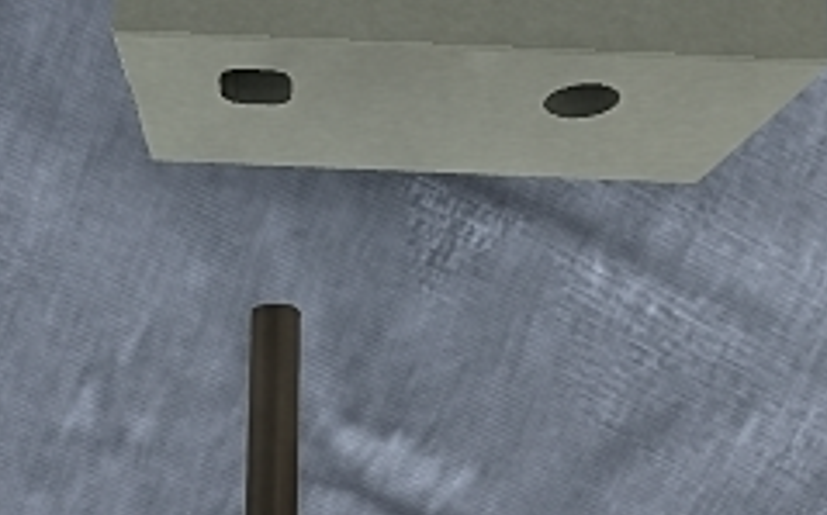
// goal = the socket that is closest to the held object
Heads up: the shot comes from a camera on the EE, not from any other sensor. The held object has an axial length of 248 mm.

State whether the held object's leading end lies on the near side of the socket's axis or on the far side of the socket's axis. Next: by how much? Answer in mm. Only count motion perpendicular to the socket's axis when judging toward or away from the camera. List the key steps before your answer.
Leading end at [275, 309], socket at [256, 87]
Gap along the axis ≈ 31.5 mm
Pushed straight in, it lands at [285, 78]
Its miss has a component of 10.9 px to the near side
Scale that way ≈ 3.64 px/mm
Offset = 10.9 / 3.64 = 3.0 mm
So: 3.0 mm to the near side

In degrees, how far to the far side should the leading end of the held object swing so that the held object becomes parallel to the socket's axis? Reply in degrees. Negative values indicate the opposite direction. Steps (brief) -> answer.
If it were straight, the held object would be seen about 75° from end-on
It's seen about 75° from end-on
Its back end leans 75 - 75 = 0°
So: 0

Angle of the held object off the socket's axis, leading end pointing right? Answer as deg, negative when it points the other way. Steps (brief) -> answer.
Leading end at [275, 309]
20 mm back along its center line: [272, 468]
If it were straight, that would be at [268, 468]
The difference has a component of 3.7 px right
At about 8.28 px/mm, that's 3.7 / 8.28 = 0.4 mm
Its back end leans asin(0.4 / 20) = 1° that way, so its leading end points left
So: -1

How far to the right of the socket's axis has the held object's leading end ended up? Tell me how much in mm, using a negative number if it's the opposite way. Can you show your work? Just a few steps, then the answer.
Leading end at [275, 309], socket at [256, 87]
Gap along the axis ≈ 31.5 mm
Pushed straight in, it lands at [285, 78]
Its miss has a component of 29.1 px right
Scale that way ≈ 7.49 px/mm
Offset = 29.1 / 7.49 = 3.9 mm
So: 3.9
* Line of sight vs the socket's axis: 62°
